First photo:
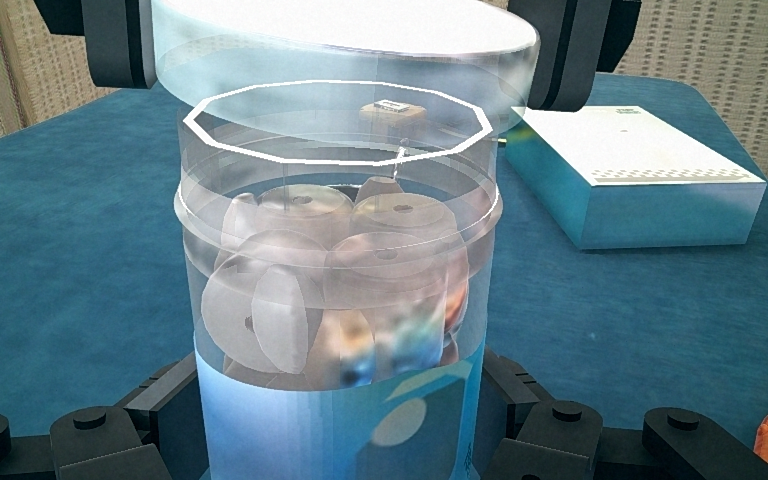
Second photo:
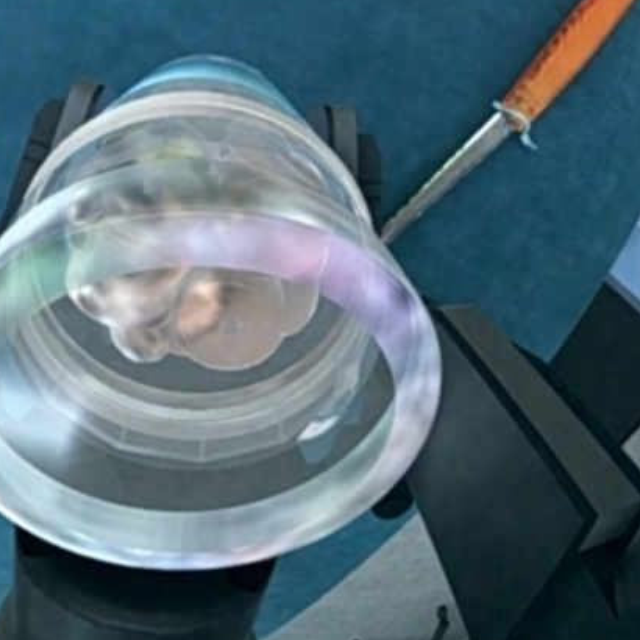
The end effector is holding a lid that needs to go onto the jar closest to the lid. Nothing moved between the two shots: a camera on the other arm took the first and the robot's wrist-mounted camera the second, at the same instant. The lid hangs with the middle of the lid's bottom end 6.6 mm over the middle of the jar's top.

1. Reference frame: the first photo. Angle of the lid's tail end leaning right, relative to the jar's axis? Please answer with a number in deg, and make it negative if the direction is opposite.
+6
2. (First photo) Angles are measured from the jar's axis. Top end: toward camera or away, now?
toward
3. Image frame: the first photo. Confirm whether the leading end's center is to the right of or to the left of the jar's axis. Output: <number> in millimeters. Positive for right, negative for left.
+0.3
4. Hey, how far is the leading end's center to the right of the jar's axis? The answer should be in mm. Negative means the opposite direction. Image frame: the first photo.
+0.3
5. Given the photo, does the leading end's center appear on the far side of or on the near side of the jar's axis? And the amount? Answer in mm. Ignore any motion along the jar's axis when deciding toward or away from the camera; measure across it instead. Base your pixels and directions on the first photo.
3.4 mm to the near side
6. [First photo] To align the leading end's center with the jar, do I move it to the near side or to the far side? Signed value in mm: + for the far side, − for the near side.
+3.4
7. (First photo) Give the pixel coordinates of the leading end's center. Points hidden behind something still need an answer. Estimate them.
(346, 76)
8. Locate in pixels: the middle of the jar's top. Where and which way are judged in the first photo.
(345, 111)
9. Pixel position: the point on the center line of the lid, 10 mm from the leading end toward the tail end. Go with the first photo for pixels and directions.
(352, 9)
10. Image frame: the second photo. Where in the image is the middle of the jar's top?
(192, 327)
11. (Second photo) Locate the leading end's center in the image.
(187, 380)
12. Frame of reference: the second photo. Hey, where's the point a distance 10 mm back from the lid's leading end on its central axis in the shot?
(189, 442)
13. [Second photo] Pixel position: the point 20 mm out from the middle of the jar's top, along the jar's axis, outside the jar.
(178, 436)
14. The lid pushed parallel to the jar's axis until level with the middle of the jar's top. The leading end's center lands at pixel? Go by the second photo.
(191, 349)
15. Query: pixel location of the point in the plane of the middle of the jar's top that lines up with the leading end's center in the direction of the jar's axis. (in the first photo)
(346, 117)
